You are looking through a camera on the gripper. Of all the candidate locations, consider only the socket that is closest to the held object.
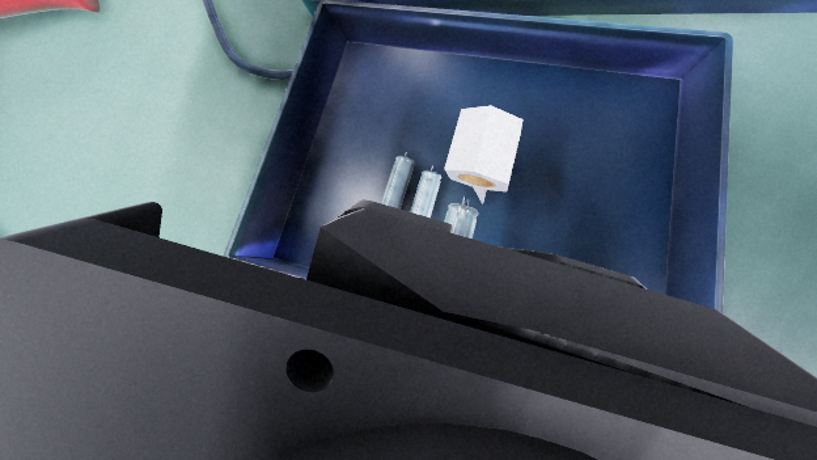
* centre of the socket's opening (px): (476, 181)
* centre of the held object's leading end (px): (466, 197)
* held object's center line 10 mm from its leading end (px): (460, 219)
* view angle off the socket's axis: 77°
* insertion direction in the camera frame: [0.27, -0.94, 0.20]
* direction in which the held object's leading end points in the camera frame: [0.27, -0.95, 0.18]
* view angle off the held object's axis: 81°
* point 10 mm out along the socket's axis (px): (471, 201)
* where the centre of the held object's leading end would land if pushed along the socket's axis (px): (471, 178)
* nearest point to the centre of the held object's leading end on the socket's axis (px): (471, 200)
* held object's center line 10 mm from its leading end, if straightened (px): (460, 219)

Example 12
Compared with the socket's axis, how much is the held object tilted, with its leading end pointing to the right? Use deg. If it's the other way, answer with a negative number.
0

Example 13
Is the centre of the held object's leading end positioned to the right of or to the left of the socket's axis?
left

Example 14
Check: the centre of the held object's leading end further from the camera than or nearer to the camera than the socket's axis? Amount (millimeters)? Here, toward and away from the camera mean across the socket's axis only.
Can't tell exactly from this view: somewhere between 12 mm nearer and 1 mm nearer. A closer look or another angle would help.
